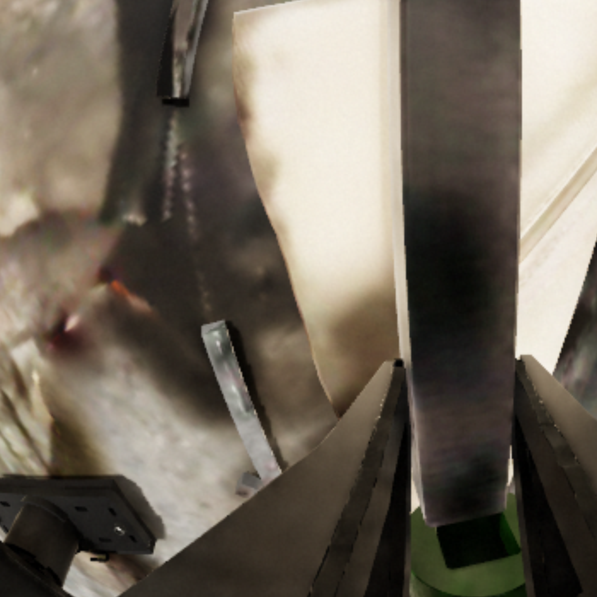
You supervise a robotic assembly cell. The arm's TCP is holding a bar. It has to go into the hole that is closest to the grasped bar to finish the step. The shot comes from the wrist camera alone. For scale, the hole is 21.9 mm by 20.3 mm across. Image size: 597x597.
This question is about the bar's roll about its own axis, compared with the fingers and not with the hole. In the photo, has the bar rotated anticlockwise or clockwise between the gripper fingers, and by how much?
It has rotated 14° anticlockwise between the fingers.
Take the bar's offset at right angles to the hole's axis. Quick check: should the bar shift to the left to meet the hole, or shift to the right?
It should shift to the right.
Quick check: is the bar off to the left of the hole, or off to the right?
It's off to the left.
